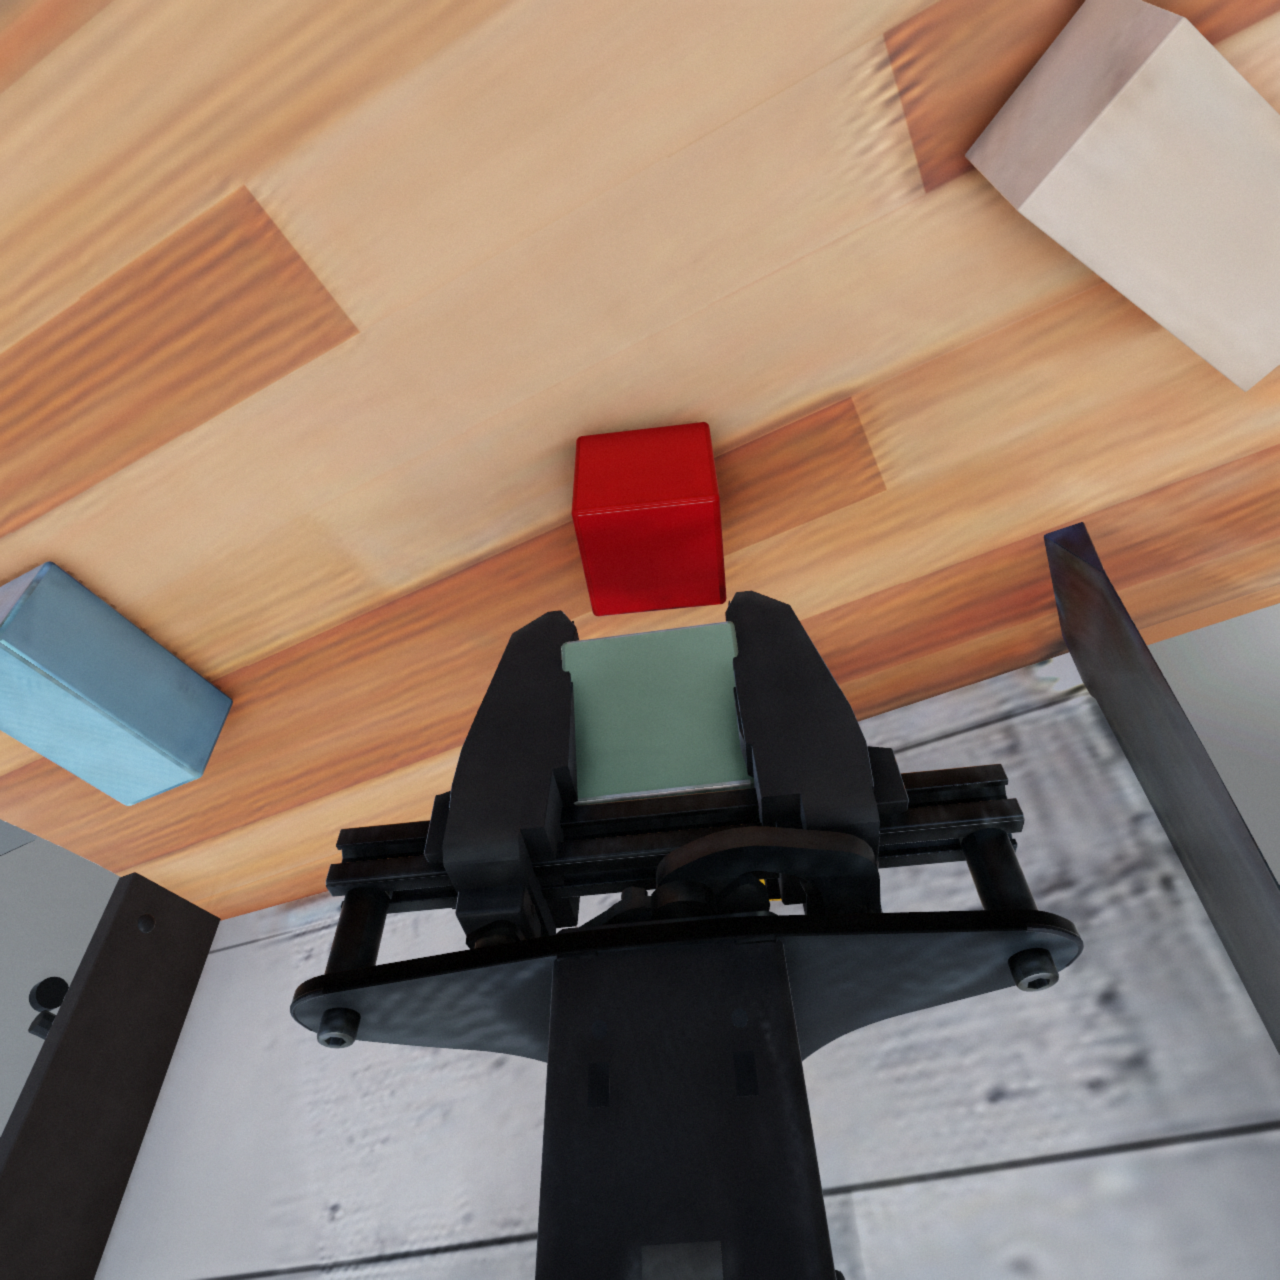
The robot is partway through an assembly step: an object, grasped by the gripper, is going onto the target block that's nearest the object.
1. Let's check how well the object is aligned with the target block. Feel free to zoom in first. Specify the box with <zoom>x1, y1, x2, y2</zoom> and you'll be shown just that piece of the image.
<zoom>260, 460, 810, 1010</zoom>
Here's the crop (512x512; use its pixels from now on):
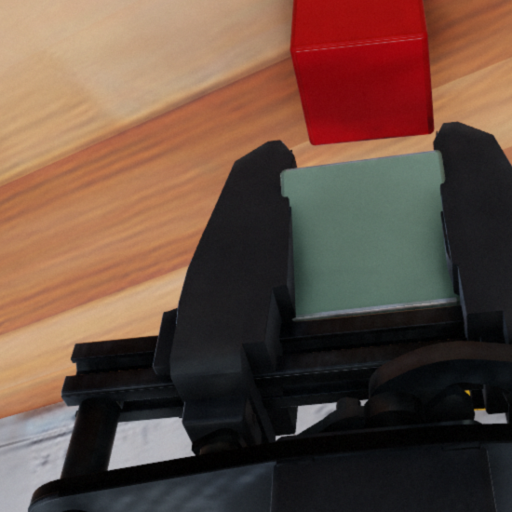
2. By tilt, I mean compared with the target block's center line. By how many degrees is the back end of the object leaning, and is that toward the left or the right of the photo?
2°, toward the right.
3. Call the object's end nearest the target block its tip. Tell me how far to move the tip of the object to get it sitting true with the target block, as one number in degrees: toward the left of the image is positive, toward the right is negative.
-2°
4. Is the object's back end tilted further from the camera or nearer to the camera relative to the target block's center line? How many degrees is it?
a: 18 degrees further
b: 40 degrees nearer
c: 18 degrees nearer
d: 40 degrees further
a
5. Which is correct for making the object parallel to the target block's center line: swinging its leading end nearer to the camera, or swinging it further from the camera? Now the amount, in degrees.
further, 18 degrees
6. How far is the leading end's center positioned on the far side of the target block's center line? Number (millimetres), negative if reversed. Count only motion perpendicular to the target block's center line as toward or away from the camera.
-2
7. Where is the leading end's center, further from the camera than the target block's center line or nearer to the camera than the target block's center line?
nearer
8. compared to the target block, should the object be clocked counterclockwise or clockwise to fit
clockwise
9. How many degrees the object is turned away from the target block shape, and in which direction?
2° counterclockwise
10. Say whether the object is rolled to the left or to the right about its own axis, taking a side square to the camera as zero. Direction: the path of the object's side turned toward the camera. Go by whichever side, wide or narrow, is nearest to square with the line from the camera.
left
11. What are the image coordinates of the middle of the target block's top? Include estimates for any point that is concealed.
(365, 95)
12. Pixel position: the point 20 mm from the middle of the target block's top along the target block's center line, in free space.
(368, 156)
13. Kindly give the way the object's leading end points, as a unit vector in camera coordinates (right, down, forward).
[-0.07, -0.88, 0.47]
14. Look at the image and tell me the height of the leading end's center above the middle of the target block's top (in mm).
33 mm
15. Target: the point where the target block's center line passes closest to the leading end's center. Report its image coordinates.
(370, 200)
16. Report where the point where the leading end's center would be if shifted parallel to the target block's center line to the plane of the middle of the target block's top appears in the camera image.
(364, 88)
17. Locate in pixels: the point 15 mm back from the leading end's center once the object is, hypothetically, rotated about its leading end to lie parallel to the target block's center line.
(372, 252)
